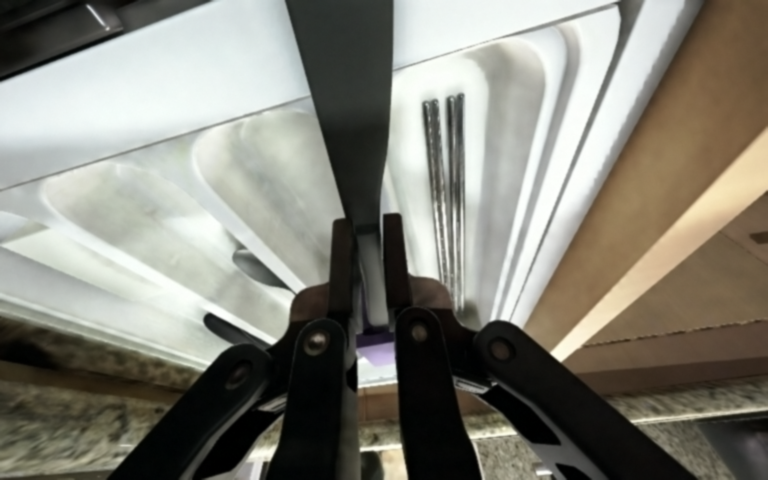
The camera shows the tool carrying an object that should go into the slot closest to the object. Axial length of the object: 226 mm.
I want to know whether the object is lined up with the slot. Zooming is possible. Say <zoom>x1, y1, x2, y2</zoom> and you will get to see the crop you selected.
<zoom>310, 260, 420, 370</zoom>
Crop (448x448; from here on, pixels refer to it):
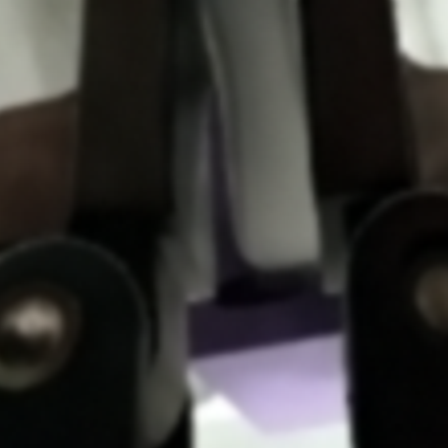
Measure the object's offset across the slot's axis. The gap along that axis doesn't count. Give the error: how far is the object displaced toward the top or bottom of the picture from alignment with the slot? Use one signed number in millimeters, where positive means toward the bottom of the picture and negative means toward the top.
-2.7 mm
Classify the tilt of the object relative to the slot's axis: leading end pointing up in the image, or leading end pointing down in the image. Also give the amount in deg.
Up, 2.7°
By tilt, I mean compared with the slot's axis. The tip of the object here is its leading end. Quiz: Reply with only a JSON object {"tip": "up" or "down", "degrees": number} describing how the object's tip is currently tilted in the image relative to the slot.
{"tip": "up", "degrees": 2.7}
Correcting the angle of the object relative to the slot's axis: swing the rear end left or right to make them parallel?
Left
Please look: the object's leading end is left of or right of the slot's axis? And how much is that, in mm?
Right, 7.1 mm
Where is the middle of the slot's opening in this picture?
[264, 286]
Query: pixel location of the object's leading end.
[299, 265]
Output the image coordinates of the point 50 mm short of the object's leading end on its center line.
[282, 152]
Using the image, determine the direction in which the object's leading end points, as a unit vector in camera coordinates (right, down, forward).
[0.05, 0.61, 0.79]
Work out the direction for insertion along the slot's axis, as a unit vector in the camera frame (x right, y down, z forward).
[0.24, 0.63, 0.74]
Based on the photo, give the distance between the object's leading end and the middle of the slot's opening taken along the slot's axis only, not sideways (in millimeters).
1.4 mm
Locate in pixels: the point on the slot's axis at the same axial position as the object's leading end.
[262, 284]
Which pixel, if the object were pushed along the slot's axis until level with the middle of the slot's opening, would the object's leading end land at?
[301, 268]
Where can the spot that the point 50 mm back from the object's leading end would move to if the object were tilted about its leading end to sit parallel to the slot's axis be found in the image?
[217, 141]
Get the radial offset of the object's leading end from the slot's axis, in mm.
7.7 mm
